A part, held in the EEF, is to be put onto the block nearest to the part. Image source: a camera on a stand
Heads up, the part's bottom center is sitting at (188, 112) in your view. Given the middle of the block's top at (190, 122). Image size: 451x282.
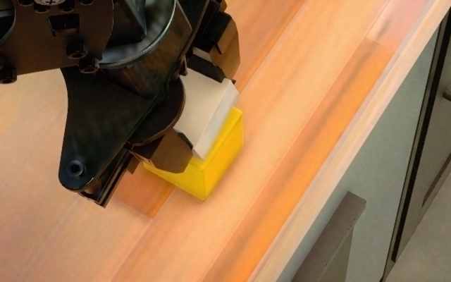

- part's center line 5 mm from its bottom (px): (185, 108)
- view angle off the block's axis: 28°
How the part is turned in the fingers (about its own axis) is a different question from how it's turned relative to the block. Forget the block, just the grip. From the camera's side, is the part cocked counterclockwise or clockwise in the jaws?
counterclockwise
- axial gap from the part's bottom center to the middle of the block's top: 9 mm
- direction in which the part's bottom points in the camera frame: [0.23, 0.30, 0.93]
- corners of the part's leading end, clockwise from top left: (173, 65), (239, 93), (204, 161), (138, 131)
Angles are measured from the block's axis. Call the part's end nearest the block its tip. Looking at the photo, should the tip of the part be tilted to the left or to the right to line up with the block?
To the left.
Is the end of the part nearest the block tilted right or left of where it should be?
right
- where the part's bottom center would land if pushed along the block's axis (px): (189, 123)
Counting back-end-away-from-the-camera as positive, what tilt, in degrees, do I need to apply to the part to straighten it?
7 degrees
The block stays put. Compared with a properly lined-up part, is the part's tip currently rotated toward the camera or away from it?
The tip is rotated 7° away from the camera.
